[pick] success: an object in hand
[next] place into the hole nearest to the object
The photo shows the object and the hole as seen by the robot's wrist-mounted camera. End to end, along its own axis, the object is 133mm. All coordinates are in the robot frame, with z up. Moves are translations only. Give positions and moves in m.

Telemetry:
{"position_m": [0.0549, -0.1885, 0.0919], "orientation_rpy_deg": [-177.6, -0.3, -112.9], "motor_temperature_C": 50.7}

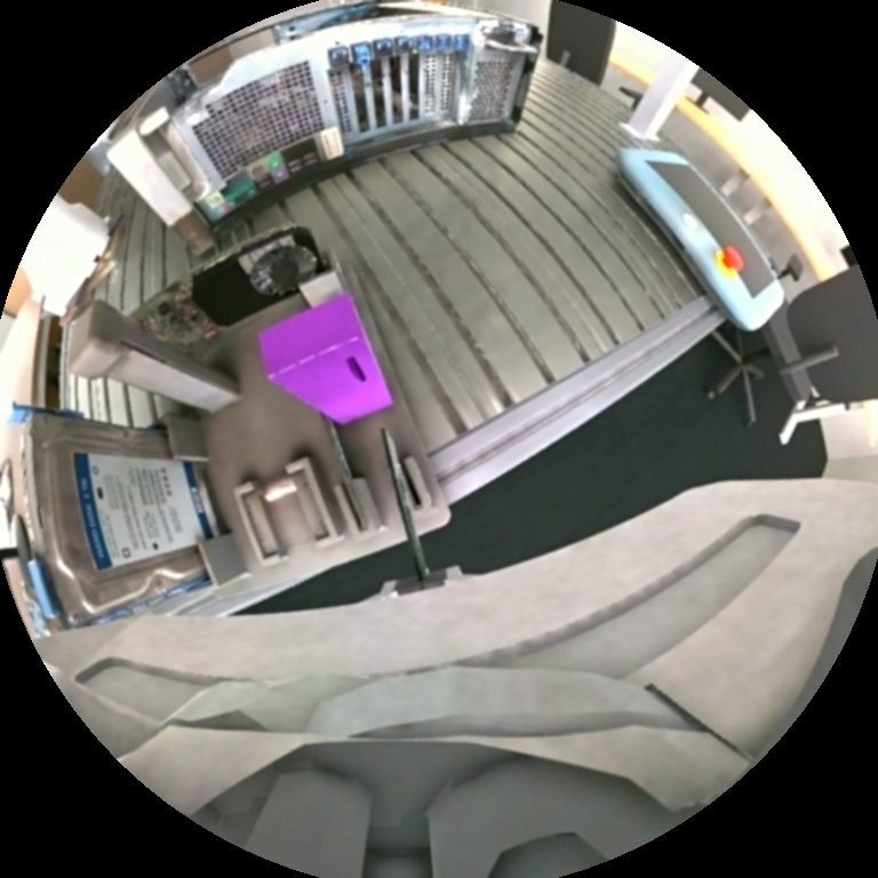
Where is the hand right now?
[0.0549, -0.1885, 0.0919]

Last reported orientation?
[-177.6, -0.3, -112.9]

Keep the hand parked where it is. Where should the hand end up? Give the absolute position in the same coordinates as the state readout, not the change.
[0.0549, -0.1885, 0.0919]
